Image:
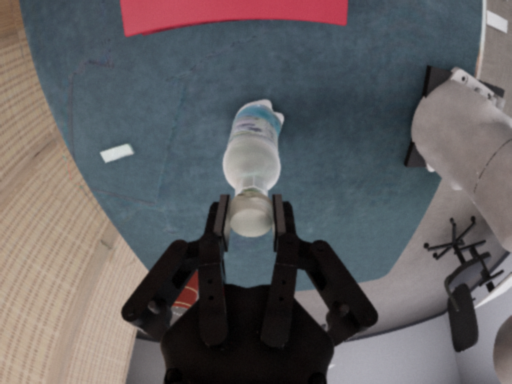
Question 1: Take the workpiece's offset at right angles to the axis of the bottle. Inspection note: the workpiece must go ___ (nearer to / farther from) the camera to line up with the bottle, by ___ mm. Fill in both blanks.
Farther from, 1.9 mm

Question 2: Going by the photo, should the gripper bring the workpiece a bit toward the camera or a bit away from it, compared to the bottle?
A bit away from the camera, 1.9 mm.

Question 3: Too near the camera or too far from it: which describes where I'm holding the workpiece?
Too near the camera.
